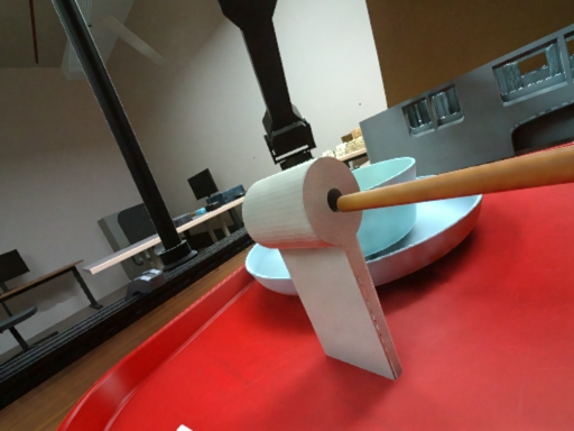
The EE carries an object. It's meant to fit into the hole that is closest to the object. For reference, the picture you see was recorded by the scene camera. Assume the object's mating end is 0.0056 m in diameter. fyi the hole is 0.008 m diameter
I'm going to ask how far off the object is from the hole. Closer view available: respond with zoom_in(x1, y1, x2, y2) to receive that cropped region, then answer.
zoom_in(280, 130, 410, 260)
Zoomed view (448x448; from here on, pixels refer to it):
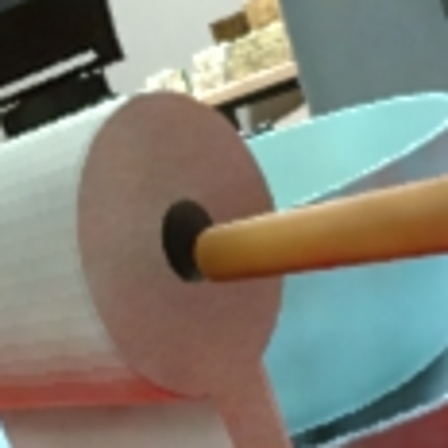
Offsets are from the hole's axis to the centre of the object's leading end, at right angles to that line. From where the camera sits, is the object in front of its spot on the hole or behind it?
in front
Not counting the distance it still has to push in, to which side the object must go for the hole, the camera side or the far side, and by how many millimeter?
To the far side, 1.0 mm.
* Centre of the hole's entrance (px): (191, 241)
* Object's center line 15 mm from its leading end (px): (359, 230)
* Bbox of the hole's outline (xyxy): [161, 198, 218, 284]
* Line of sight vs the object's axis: 51.2 degrees
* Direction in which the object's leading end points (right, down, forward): [-0.63, 0.11, 0.77]
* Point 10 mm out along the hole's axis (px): (281, 222)
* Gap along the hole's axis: 2.4 mm
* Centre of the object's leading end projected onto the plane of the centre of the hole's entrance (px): (187, 260)
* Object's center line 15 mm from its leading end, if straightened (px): (358, 228)
